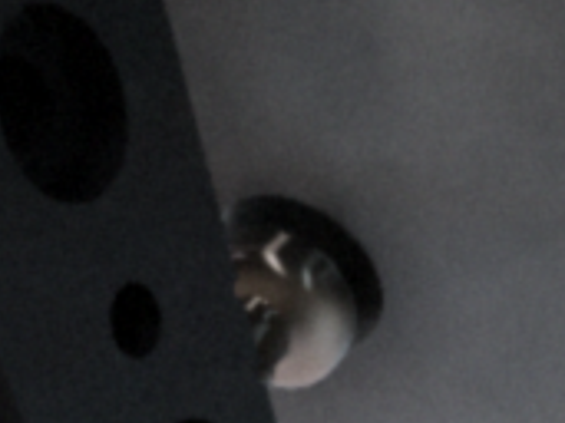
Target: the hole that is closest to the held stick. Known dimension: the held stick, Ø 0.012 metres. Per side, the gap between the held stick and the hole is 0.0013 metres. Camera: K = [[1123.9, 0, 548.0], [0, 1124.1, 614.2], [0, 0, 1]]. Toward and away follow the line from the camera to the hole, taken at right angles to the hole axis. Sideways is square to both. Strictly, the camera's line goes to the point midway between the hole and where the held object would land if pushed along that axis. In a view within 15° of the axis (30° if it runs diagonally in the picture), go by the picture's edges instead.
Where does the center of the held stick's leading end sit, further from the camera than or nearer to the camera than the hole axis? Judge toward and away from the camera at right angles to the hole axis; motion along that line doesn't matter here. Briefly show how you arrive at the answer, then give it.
Leading end at [293, 290], hole at [298, 276]
Gap along the axis ≈ 3.9 mm
Pushed straight in, it lands at [313, 260]
Its miss has a component of 21.5 px nearer to the camera
Scale that way ≈ 8.76 px/mm
Offset = 21.5 / 8.76 = 2.5 mm
So: nearer
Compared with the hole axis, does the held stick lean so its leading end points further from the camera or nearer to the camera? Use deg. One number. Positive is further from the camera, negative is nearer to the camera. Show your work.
If it were straight, the held stick would be seen about 47° from end-on
It's seen about 43° from end-on
Its tail end leans 47 - 43 = 4° nearer to the camera, so its leading end points further from the camera
So: +4
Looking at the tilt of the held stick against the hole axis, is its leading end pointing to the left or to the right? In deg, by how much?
6° right
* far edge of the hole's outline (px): [265, 325]
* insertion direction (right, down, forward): [0.28, -0.77, 0.57]
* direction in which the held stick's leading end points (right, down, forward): [0.32, -0.68, 0.66]
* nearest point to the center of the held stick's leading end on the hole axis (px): [278, 305]
